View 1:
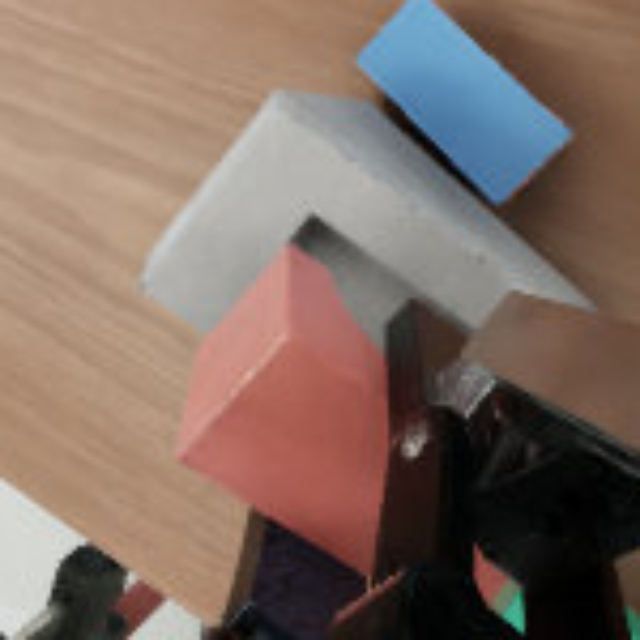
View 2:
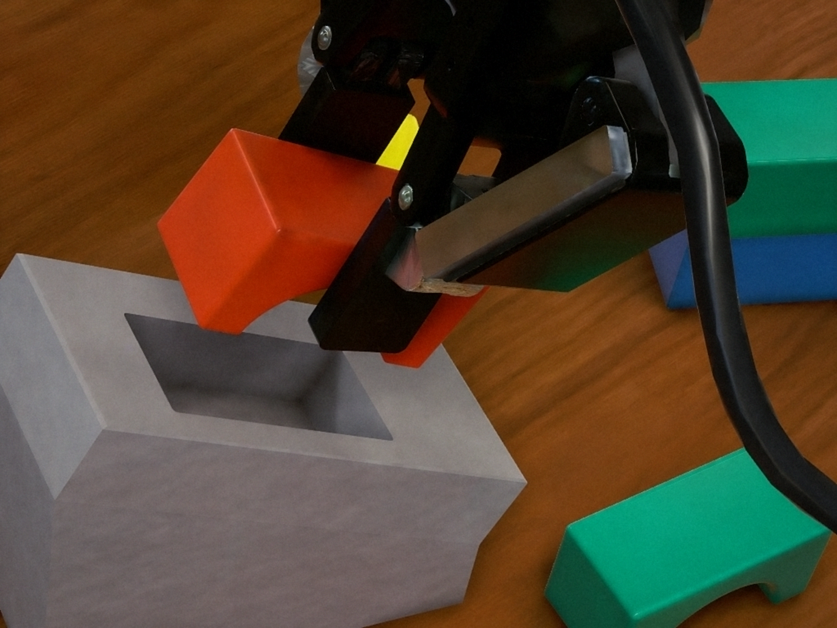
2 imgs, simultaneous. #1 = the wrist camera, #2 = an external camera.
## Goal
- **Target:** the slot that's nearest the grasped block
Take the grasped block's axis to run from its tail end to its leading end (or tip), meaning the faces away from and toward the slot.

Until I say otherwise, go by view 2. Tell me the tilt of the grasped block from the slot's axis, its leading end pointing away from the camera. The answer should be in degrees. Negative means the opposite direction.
3
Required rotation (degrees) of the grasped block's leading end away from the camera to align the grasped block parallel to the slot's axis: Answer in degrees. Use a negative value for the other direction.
-3
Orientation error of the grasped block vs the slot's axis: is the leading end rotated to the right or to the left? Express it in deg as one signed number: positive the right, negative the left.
-5
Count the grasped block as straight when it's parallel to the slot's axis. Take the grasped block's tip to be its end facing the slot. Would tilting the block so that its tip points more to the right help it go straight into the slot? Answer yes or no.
yes
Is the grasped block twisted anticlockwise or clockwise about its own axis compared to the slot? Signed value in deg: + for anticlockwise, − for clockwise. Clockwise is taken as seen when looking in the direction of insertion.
-1
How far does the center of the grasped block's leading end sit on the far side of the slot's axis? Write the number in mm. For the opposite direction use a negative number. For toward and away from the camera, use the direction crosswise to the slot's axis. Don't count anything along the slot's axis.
-5.5
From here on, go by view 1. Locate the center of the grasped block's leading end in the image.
(361, 375)
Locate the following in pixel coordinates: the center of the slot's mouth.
(374, 335)
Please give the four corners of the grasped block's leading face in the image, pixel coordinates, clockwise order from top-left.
(288, 239), (519, 403), (425, 496), (196, 347)
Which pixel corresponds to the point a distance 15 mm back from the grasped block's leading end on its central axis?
(368, 429)
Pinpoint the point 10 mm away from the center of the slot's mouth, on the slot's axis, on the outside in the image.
(381, 358)
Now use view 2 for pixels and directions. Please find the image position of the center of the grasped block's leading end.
(289, 299)
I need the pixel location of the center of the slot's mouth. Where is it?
(261, 378)
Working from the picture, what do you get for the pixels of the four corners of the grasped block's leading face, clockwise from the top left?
(153, 224), (371, 271), (419, 371), (197, 330)
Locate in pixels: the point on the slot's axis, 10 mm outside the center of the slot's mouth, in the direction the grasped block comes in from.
(284, 344)
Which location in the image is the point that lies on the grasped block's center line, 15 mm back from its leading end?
(329, 251)
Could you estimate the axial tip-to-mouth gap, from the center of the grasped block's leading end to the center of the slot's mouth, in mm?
22.6 mm
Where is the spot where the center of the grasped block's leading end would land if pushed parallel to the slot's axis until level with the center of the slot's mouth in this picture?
(235, 376)
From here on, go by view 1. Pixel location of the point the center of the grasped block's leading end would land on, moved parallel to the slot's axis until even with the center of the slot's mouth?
(348, 320)
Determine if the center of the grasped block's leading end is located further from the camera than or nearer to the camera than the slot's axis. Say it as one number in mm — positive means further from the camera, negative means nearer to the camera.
-5.4
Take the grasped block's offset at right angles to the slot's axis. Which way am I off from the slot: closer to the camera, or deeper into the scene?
Closer to the camera.
